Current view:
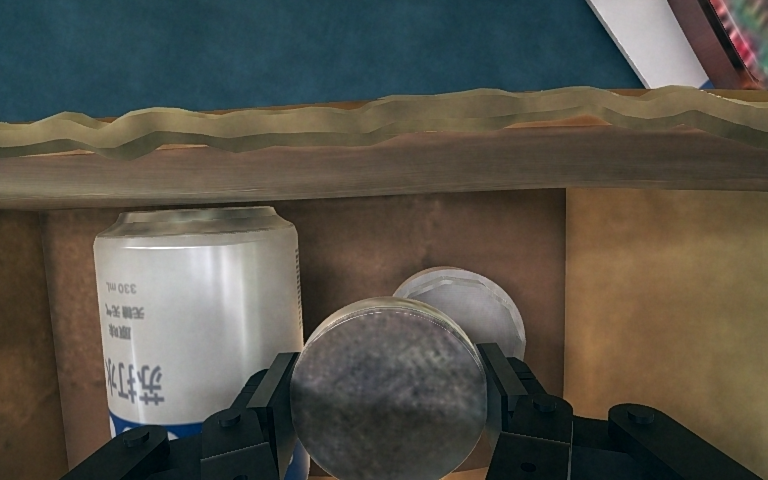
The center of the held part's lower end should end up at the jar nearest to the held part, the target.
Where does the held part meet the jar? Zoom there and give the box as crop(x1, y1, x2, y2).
crop(170, 80, 570, 480)
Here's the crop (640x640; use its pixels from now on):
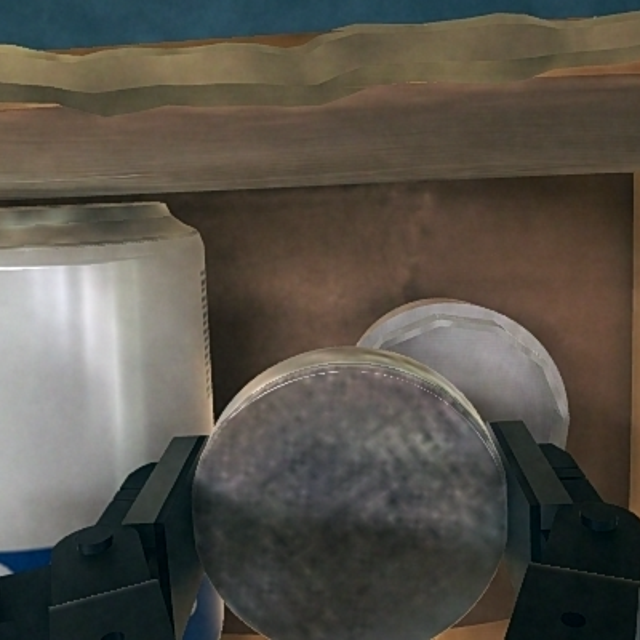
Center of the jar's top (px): [454, 432]
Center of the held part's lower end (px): [349, 487]
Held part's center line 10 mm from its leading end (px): [349, 513]
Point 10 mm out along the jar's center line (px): [460, 448]
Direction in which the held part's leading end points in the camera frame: [0.01, -0.16, 0.99]
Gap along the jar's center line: 2.2 cm
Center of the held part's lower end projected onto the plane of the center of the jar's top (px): [351, 448]
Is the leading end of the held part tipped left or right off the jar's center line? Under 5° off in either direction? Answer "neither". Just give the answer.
neither
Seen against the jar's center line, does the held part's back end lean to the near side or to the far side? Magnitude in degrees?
Far side, 4°
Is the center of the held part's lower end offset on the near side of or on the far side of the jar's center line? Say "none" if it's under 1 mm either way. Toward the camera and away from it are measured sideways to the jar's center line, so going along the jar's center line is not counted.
none
